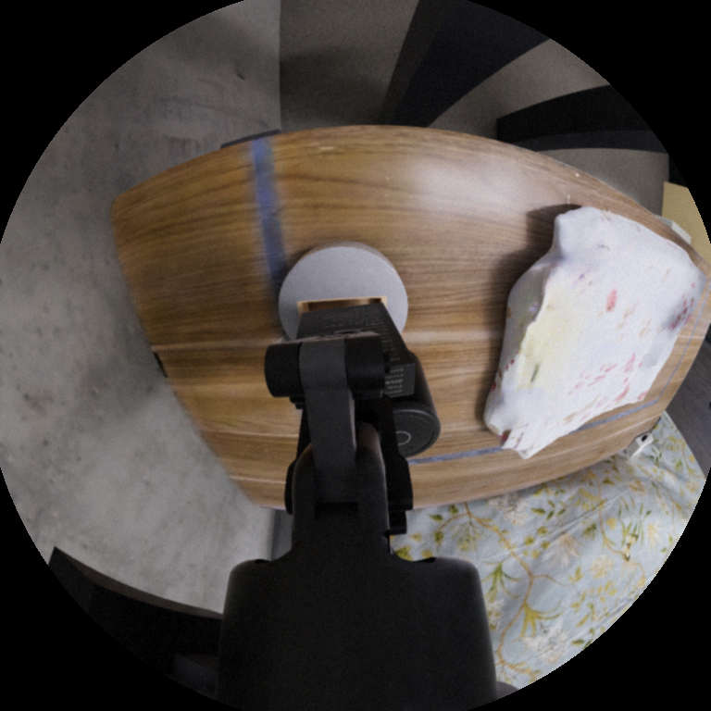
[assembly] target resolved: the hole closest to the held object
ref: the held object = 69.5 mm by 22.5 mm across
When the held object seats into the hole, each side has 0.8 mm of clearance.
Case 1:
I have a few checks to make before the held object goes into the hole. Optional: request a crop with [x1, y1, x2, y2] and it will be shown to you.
[290, 230, 450, 390]
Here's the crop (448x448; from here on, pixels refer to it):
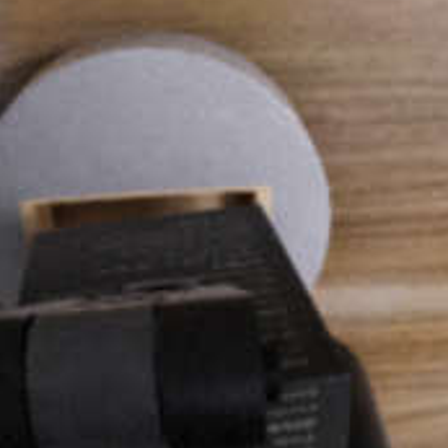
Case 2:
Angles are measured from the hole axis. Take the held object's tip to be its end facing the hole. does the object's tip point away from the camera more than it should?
yes
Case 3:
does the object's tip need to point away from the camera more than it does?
no
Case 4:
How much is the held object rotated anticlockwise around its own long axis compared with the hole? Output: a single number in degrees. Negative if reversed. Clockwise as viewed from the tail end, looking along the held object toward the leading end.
2
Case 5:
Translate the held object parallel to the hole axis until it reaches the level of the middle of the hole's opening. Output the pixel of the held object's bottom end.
(152, 230)
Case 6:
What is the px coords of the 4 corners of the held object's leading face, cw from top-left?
(31, 232), (261, 202), (264, 269), (45, 297)
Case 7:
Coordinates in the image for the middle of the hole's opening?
(147, 230)
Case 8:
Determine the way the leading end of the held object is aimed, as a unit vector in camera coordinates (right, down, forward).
[-0.10, -0.54, 0.84]
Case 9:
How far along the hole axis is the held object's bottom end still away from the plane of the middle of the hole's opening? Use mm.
14.4 mm
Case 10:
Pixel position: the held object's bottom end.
(150, 250)
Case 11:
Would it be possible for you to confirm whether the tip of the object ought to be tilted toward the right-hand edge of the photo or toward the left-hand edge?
It ought to be tilted toward the right-hand edge.
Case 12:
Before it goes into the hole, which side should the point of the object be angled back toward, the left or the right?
It should be angled back toward the right.
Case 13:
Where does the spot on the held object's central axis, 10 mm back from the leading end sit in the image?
(152, 264)
